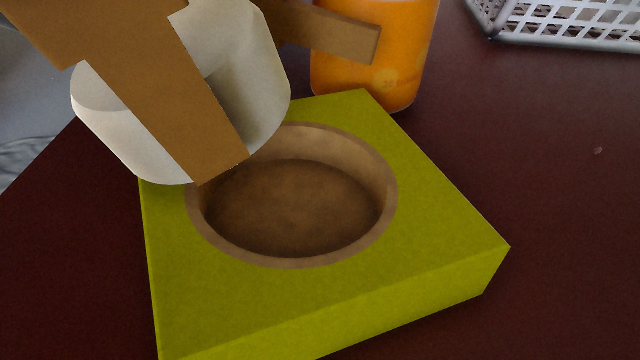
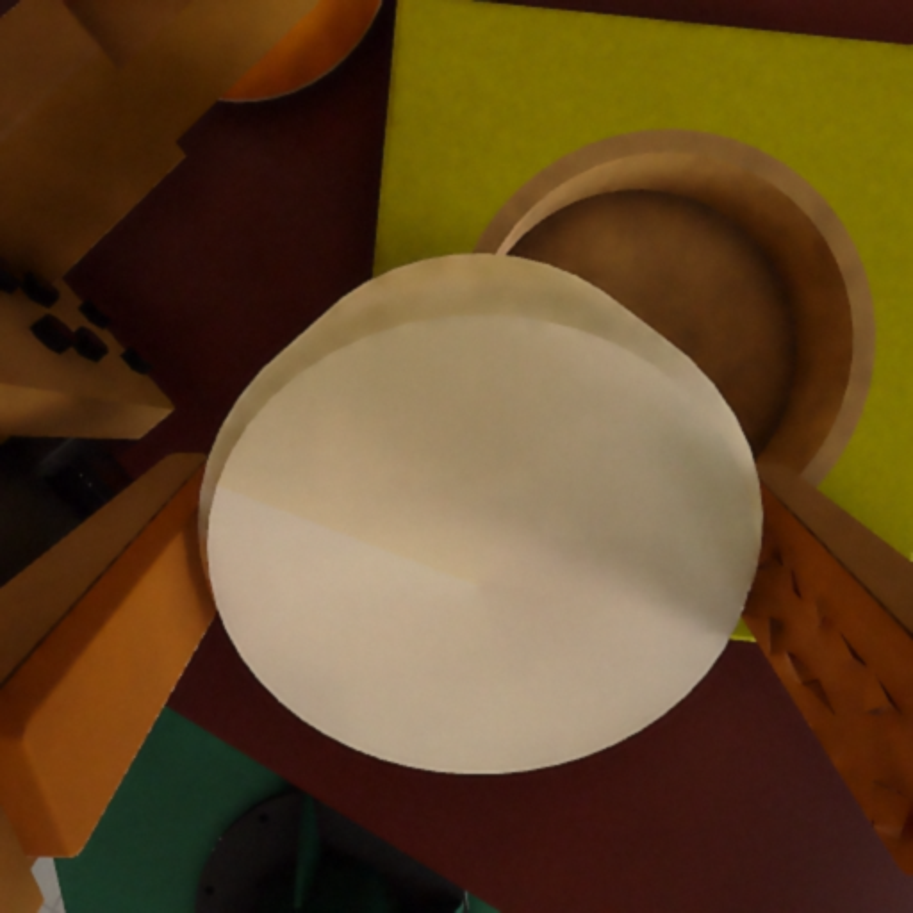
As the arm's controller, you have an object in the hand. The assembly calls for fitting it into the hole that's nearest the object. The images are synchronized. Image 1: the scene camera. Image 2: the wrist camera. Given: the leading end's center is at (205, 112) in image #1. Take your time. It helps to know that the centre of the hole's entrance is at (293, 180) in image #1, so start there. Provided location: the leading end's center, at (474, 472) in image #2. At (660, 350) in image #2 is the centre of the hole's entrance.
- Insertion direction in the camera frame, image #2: [0.01, -0.09, 1.00]
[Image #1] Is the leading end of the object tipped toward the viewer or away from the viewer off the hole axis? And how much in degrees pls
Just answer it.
5.9 degrees away
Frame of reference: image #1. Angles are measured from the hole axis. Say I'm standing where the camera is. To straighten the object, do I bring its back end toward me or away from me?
Away
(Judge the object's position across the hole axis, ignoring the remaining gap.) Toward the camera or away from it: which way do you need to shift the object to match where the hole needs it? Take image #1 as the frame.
Toward
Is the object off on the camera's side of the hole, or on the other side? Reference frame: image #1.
the other side
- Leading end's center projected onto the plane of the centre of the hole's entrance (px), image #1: (210, 143)
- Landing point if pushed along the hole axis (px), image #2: (473, 463)
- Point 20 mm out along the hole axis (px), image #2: (722, 334)
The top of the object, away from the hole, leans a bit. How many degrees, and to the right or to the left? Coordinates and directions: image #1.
17.9° to the left
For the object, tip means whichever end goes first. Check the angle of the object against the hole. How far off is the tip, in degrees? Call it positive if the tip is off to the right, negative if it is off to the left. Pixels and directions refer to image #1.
+17.9°
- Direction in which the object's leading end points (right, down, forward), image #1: [0.23, 0.60, 0.77]
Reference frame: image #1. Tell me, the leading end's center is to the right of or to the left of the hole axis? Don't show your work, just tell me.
Left
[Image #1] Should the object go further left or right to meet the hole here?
right
